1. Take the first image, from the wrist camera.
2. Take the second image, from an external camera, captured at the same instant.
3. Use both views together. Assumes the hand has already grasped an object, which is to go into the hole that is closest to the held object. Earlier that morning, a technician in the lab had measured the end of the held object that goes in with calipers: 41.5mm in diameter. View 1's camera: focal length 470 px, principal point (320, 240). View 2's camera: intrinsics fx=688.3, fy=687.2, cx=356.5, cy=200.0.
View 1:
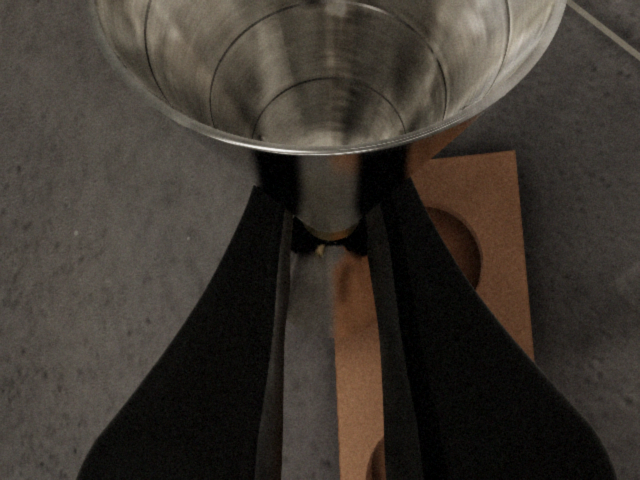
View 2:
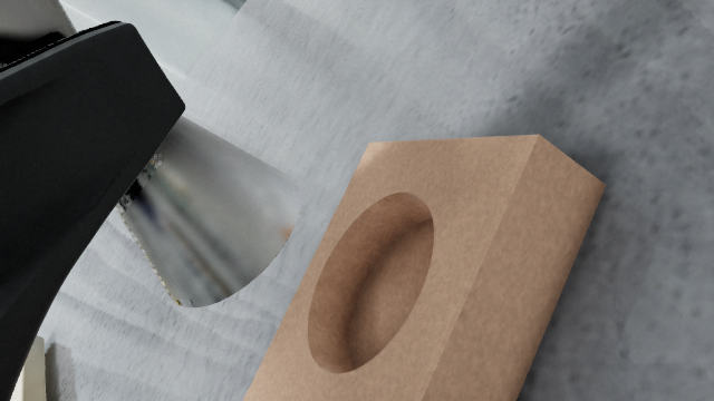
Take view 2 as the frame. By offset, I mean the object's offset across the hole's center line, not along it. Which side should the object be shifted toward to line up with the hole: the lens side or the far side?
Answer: the lens side

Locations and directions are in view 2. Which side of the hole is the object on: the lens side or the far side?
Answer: the far side

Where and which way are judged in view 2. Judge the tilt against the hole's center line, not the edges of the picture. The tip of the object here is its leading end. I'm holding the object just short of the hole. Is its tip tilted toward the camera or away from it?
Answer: Away from the camera.
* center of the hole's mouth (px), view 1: (417, 261)
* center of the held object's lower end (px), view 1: (332, 273)
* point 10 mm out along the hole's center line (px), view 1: (415, 259)
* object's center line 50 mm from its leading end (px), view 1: (330, 209)
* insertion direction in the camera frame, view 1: [0.26, 0.11, 0.96]
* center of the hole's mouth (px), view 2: (365, 278)
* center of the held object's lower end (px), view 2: (232, 236)
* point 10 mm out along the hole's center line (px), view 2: (331, 260)
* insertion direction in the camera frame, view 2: [0.78, 0.46, 0.43]
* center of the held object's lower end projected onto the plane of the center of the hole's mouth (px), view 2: (313, 277)
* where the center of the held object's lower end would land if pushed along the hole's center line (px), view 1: (348, 276)

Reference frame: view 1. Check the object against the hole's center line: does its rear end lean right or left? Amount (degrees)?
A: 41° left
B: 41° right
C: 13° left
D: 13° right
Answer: D

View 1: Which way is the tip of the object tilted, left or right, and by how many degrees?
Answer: Left, 13 degrees
